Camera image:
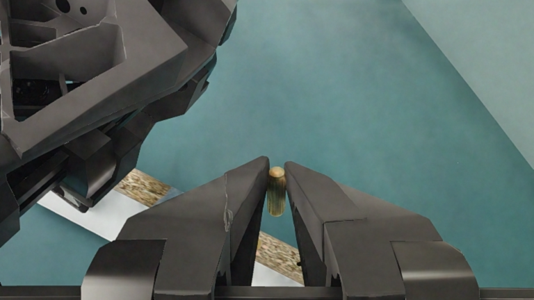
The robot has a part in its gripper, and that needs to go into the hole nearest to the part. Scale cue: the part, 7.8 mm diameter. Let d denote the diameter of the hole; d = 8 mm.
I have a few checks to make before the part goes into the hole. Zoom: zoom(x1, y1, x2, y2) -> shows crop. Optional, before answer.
zoom(230, 160, 340, 270)
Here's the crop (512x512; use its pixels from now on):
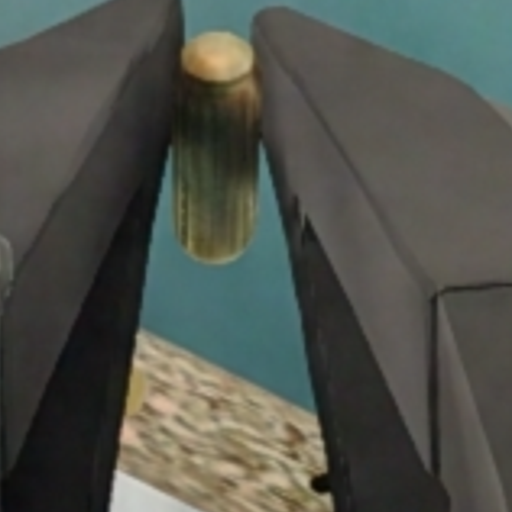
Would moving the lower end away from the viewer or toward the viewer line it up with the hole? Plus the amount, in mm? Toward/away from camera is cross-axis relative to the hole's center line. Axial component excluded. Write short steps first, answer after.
Lower end at [214, 239], hole at [104, 385]
Gap along the axis ≈ 20.0 mm
Pushed straight in, it lands at [170, 351]
Its miss has a component of 55.4 px away from the viewer
Scale that way ≈ 8.61 px/mm
Offset = 55.4 / 8.61 = 6.4 mm
So: 6.4 mm toward
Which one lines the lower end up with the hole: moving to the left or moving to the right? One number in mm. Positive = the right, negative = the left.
-4.9
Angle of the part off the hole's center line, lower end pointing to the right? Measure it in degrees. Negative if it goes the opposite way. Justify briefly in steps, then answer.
Lower end at [214, 239]
20 mm back along its center line: [216, 93]
If it were straight, that would be at [266, 108]
The difference has a component of 51.6 px to the left
At about 11.69 px/mm, that's 51.6 / 11.69 = 4.4 mm
Its back end leans asin(4.4 / 20) = 13° that way, so its lower end points to the right
So: 13
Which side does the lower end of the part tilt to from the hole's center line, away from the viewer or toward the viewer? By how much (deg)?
0°
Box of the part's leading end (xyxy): [175, 210, 252, 270]
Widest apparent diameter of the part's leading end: 77 px
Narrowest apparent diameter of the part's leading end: 60 px
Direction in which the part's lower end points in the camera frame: [0.01, 0.74, 0.68]
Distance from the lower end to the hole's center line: 8.1 mm
